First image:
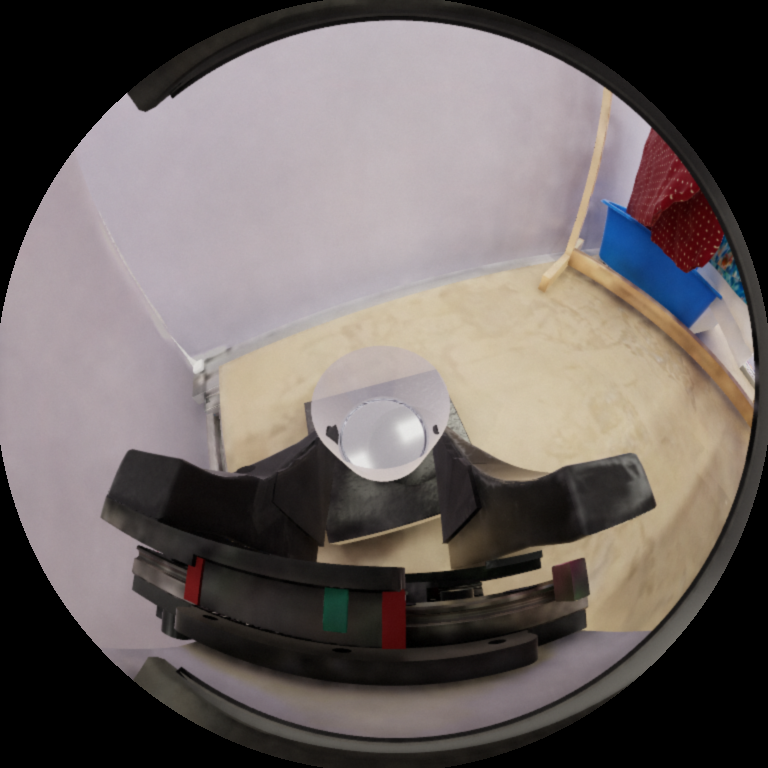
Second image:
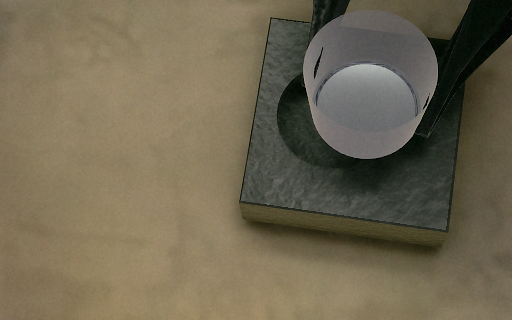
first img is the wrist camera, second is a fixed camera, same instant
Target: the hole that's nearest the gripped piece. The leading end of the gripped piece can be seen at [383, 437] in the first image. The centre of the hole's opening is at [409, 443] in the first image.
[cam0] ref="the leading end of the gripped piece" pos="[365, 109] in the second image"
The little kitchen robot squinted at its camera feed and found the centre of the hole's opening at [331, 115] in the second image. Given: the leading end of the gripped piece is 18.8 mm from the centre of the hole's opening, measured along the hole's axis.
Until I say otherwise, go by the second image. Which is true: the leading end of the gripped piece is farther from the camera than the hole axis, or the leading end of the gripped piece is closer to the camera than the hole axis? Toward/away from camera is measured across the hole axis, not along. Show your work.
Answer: The second image: leading end at [365, 109], hole at [331, 115]
The first image: leading end at [383, 437], hole at [409, 443]
Let g be the gap along the axis, d the offset away from the second image's camera, and s the offset to the right in the second image
s ≈ 16.5 mm
In the second image it looks 4.0 mm out along the axis: 0.34 g + 0.94 d - 0.04 s = 4.0
In the first image it looks 1.9 mm out along the axis: 0.38 g - 0.83 d - 0.4 s = 1.9
Solving: g = 18.5 mm, d = -1.8 mm
Answer: Closer
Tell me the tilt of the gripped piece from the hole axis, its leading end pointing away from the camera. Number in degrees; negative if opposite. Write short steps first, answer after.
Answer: Leading end at [365, 109]
30 mm back along its center line: [368, 83]
If it were straight, that would be at [368, 86]
The difference has a component of 3.1 px farther from the camera
At about 2.01 px/mm, that's 3.1 / 2.01 = 1.5 mm
Its top leans asin(1.5 / 30) = 3° that way, so its leading end points closer to the camera
Answer: -3
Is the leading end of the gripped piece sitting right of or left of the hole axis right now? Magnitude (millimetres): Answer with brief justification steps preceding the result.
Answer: Leading end at [365, 109], hole at [331, 115]
Gap along the axis ≈ 18.8 mm
Pushed straight in, it lands at [364, 121]
Its miss has a component of 32.7 px right
Scale that way ≈ 1.98 px/mm
Offset = 32.7 / 1.98 = 16.5 mm
Answer: Right, 16.5 mm
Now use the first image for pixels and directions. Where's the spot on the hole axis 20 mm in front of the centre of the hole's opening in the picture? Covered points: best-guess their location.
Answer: [410, 430]
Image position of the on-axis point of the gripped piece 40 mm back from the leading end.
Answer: [380, 405]
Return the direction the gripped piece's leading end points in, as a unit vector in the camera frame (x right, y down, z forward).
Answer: [0.03, 0.53, 0.85]
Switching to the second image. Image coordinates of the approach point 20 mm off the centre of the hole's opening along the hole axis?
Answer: [332, 101]
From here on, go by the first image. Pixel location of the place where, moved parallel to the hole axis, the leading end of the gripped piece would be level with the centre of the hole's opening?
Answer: [384, 448]
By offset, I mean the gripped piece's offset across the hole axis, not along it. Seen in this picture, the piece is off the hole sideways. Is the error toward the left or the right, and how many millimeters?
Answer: Toward the left, 16.2 mm
